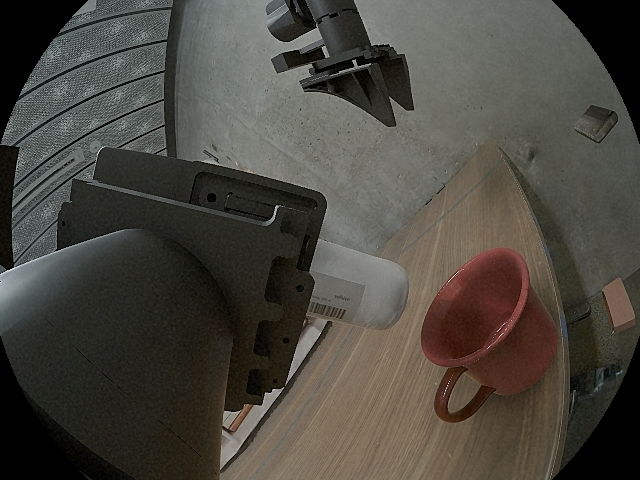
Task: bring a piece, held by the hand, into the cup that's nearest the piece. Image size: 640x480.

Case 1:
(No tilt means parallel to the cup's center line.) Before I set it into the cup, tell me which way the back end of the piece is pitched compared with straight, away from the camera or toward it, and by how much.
Toward the camera by 5°

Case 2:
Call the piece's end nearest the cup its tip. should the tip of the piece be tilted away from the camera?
no

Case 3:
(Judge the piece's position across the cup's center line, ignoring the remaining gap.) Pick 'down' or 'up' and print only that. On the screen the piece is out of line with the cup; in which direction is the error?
down

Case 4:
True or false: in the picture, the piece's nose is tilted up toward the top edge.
True

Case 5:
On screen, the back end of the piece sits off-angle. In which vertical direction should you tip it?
Up

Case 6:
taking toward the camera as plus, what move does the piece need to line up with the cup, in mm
+18.7 mm

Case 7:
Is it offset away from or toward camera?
Away

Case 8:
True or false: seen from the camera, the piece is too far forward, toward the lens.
False
